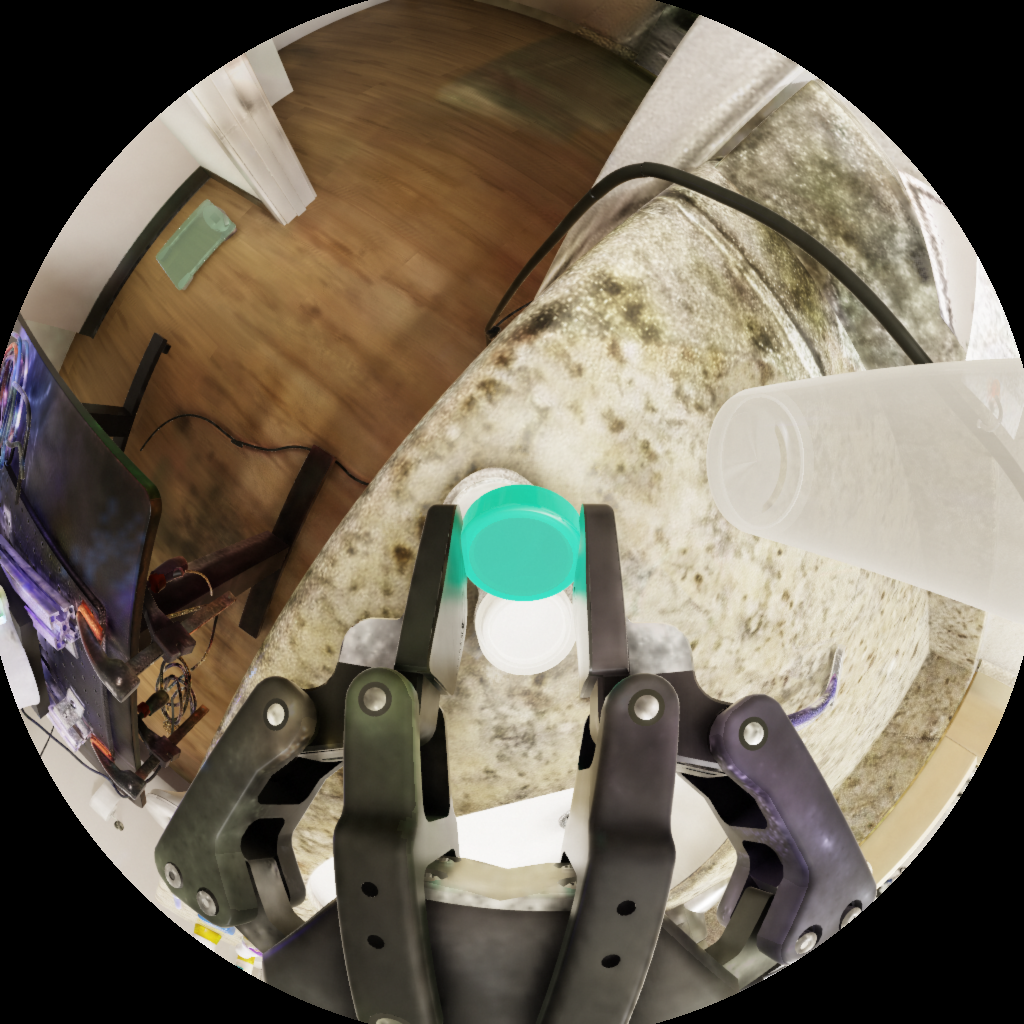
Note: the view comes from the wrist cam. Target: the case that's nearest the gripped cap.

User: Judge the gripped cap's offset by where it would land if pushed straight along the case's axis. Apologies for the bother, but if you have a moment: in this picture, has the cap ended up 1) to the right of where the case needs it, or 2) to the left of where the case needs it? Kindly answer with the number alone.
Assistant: 1

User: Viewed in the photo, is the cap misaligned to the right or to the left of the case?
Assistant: Right

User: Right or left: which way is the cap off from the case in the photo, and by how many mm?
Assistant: Right, 5.6 mm

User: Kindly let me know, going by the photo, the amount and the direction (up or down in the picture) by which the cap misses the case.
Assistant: Down, 0.7 mm

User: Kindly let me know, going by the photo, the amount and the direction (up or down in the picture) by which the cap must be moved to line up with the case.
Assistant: Up, 0.7 mm

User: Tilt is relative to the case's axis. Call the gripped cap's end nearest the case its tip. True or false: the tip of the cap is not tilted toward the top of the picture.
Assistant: False

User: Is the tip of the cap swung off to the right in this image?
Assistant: Yes.

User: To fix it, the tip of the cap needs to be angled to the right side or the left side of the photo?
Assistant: It needs to be angled to the left side.
